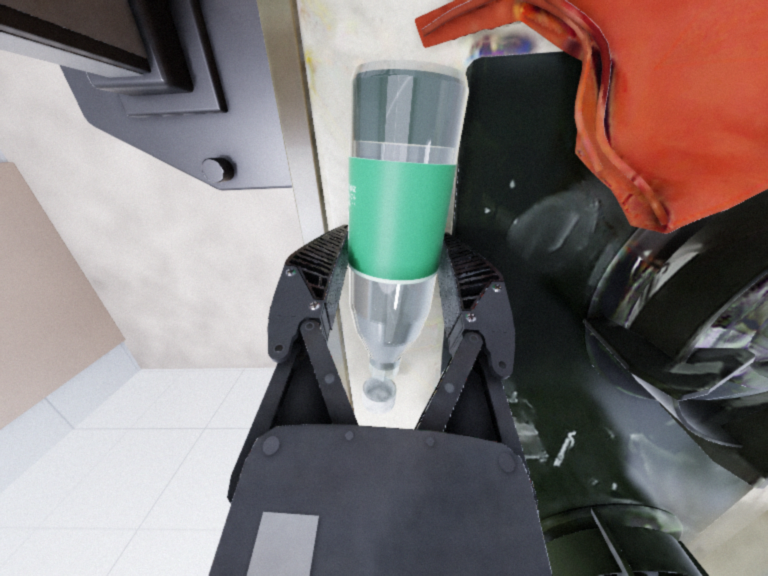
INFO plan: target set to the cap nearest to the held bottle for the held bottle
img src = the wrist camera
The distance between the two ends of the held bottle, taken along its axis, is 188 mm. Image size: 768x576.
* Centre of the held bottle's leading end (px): [383, 370]
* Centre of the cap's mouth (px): [379, 387]
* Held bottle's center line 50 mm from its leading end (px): [388, 318]
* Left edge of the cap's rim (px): [364, 386]
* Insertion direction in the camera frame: [-0.07, 0.88, 0.47]
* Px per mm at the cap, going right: 1.2
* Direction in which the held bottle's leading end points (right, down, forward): [-0.07, 0.88, 0.47]
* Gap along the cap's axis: 20 mm
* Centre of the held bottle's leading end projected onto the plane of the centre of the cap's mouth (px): [382, 387]
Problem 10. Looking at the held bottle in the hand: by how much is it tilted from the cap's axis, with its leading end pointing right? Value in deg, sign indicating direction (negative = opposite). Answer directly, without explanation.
0
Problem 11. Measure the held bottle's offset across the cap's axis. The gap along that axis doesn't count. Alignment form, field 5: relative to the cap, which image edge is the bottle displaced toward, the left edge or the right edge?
Right edge
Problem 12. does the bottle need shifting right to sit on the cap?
no
